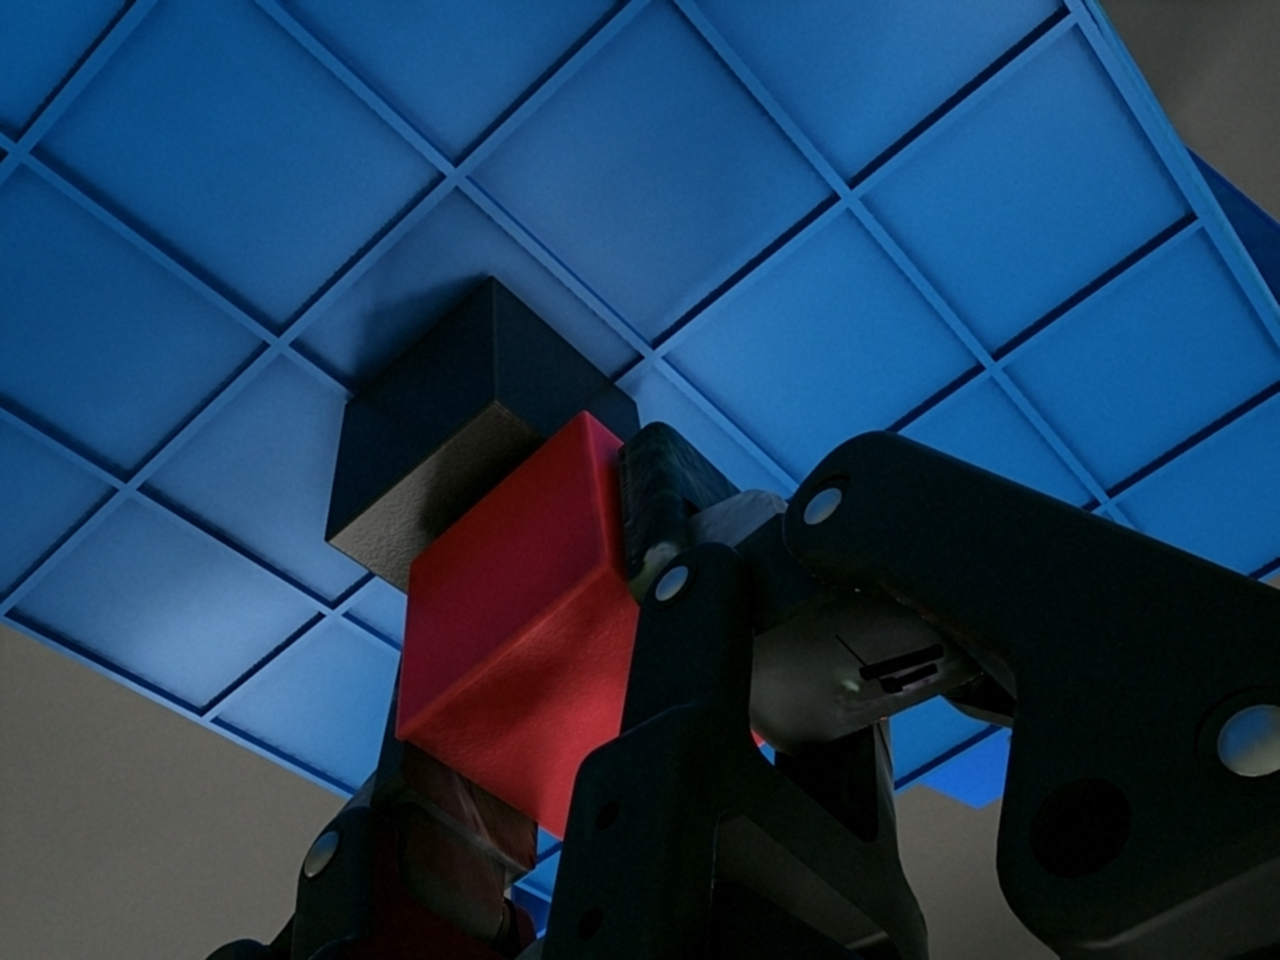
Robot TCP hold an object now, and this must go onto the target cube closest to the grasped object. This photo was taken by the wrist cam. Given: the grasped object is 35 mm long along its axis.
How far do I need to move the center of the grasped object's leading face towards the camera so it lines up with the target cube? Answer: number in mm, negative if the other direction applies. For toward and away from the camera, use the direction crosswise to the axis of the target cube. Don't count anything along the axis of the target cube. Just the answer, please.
1.3

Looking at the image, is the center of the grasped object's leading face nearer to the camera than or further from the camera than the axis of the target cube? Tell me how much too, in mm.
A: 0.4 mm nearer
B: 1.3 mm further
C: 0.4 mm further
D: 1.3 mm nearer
B

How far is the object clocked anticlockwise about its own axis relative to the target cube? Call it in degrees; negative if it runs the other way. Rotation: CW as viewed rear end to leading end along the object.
1

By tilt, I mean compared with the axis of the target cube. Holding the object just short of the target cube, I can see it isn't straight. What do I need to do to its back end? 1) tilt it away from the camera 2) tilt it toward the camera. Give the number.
1

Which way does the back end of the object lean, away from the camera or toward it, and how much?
Toward the camera, 6 degrees.
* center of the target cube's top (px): [495, 538]
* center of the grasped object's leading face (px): [581, 556]
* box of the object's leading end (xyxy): [408, 407, 748, 684]
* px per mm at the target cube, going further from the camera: 5.2
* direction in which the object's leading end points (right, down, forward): [-0.11, -0.54, 0.84]
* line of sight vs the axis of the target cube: 41°
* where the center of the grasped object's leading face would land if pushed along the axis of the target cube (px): [579, 539]
